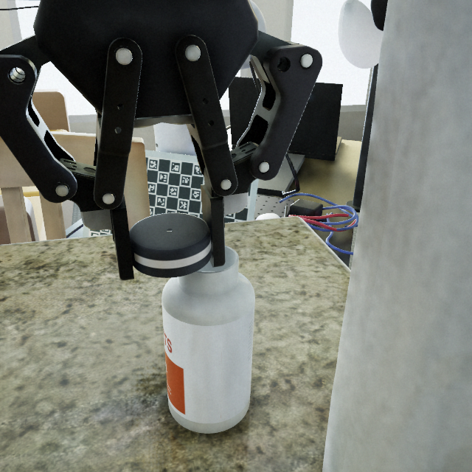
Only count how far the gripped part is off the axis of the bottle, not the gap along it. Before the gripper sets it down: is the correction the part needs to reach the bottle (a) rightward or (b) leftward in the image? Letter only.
a
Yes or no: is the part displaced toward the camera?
Yes
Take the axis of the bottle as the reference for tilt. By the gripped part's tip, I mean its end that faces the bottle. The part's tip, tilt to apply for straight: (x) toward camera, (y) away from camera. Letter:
x
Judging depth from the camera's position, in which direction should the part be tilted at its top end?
Away from the camera's position
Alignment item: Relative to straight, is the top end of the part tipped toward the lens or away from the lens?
The top end is tipped 2° toward the lens.
